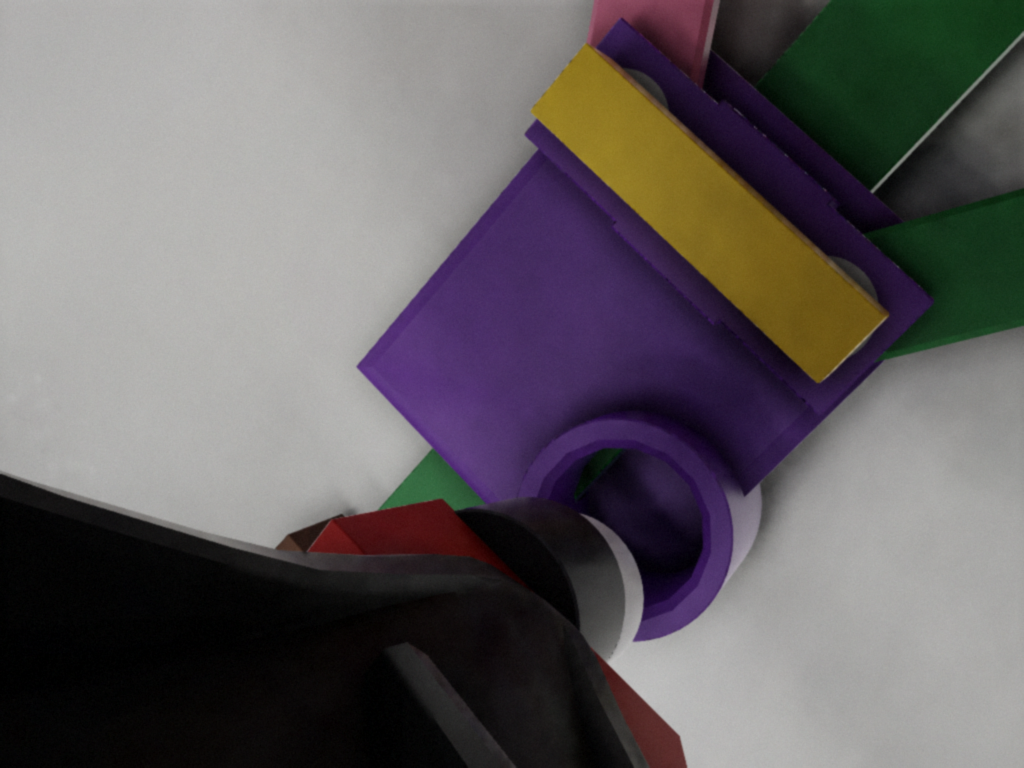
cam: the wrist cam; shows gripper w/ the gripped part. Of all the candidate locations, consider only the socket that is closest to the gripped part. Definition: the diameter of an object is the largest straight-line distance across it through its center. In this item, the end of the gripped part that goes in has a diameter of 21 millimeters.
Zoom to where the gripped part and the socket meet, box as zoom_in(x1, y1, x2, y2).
zoom_in(470, 370, 810, 710)
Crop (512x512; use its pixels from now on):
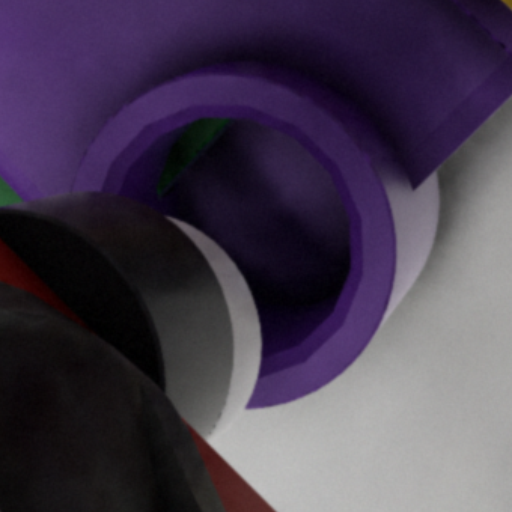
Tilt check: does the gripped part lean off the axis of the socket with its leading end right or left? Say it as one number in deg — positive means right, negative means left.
3
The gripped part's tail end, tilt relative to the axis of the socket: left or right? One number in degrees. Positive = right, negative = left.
-3
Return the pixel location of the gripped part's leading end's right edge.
(265, 344)
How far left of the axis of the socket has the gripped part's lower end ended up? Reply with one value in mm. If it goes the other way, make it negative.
-0.5
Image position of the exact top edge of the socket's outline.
(226, 108)
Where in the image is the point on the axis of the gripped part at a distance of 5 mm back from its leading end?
(129, 341)
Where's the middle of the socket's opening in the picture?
(224, 242)
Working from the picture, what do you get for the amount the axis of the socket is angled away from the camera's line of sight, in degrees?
19°
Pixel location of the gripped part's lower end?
(151, 332)
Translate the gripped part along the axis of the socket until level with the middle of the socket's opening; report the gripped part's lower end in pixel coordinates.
(229, 268)
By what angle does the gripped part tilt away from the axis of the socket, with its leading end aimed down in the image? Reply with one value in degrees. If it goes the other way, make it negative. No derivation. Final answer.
5
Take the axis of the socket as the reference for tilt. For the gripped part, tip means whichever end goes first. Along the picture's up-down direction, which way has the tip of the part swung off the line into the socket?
Downward
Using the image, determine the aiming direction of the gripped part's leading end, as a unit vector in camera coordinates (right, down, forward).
[0.40, 0.00, 0.92]
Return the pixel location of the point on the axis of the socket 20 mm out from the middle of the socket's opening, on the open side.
(165, 287)
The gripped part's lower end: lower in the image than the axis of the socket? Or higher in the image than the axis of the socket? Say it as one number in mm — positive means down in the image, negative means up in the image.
2.6
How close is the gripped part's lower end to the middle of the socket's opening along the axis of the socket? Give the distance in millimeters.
25.9 mm
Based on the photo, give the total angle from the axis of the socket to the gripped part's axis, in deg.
6°
